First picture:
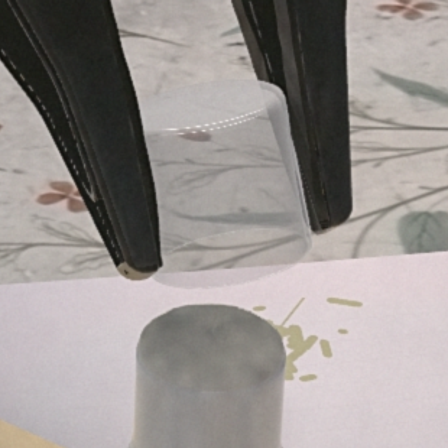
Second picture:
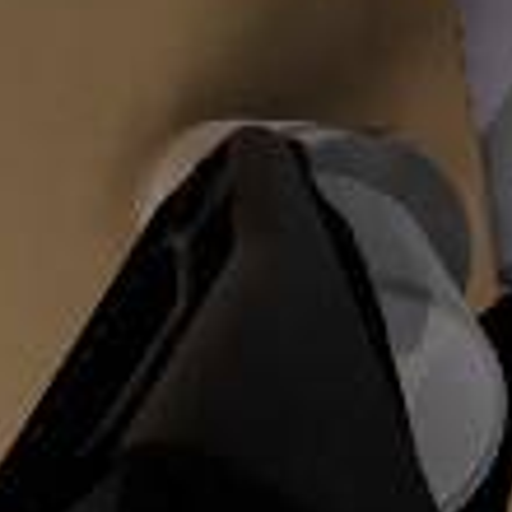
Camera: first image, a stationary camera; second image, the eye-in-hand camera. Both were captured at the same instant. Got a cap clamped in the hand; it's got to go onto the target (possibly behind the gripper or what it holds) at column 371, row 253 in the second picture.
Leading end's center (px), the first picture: [231, 258]
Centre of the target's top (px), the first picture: [212, 331]
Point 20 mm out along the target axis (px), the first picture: [217, 220]
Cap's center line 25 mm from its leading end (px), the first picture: [203, 105]
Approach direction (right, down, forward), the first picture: [-0.08, 0.81, 0.58]
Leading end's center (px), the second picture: [303, 303]
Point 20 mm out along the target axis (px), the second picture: [427, 270]
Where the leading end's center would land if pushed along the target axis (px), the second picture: [286, 295]
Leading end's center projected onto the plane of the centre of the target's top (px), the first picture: [229, 300]

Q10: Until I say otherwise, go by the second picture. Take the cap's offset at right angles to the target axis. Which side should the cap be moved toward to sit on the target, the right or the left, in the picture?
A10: right

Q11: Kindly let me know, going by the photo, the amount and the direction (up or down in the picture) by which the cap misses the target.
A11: Down, 4.0 mm

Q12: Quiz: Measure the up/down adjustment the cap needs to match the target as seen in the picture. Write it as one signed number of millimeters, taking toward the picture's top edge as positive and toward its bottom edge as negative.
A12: +4.0 mm

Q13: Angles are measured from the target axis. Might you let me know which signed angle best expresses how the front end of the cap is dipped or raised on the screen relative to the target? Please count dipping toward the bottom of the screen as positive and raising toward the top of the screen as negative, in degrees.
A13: -18°

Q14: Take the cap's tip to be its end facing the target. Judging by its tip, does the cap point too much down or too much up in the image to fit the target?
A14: up
